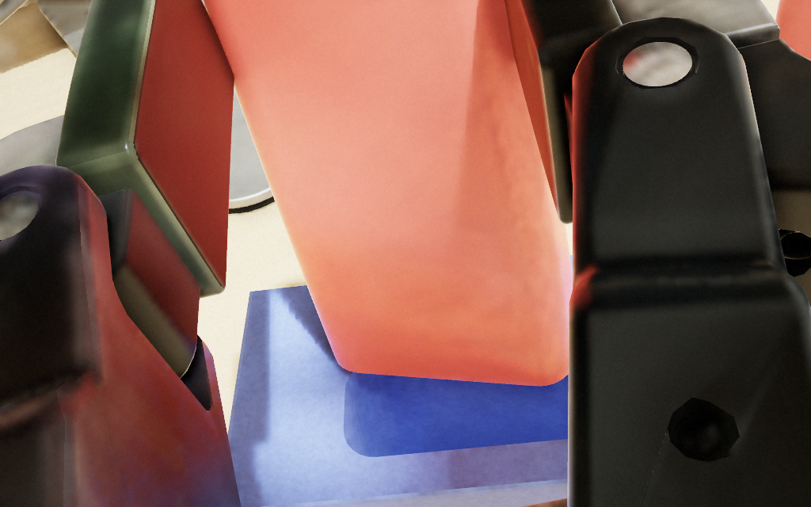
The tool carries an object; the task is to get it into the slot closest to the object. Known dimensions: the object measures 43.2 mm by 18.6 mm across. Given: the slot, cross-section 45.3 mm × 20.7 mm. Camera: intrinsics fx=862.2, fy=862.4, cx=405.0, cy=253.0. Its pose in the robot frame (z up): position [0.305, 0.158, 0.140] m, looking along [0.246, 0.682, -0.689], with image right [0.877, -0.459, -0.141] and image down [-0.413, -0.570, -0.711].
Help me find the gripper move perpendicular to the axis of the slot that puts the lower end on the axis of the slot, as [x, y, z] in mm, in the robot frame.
[-2.7, -10.3, 0.0]

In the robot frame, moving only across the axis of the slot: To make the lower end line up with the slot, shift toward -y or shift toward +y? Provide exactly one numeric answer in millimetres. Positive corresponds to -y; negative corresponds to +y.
10.3

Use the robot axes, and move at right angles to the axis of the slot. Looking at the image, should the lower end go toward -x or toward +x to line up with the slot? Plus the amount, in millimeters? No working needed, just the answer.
2.7 mm -x

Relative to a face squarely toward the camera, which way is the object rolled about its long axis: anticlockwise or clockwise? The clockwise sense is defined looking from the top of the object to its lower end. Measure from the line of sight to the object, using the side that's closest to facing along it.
clockwise

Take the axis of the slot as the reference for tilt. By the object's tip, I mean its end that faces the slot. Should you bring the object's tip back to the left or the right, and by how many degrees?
The left, 4°

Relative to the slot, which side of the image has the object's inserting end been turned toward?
Right

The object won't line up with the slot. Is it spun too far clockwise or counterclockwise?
It's spun 15° too far clockwise.

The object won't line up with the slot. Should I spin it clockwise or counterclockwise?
Spin it 15° counterclockwise.

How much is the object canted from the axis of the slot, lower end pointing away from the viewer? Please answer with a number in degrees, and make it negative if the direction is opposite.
1

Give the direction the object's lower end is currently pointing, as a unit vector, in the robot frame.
[0.07, -0.01, -1.00]

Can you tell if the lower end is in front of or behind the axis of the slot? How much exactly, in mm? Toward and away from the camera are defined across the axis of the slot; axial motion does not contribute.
10.5 mm behind

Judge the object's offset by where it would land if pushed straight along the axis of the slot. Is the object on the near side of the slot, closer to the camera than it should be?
No

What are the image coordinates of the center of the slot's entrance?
(473, 396)

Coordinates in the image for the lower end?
(454, 338)

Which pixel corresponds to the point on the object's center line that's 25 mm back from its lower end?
(428, 240)

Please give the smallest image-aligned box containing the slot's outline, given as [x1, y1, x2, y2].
[343, 340, 610, 456]
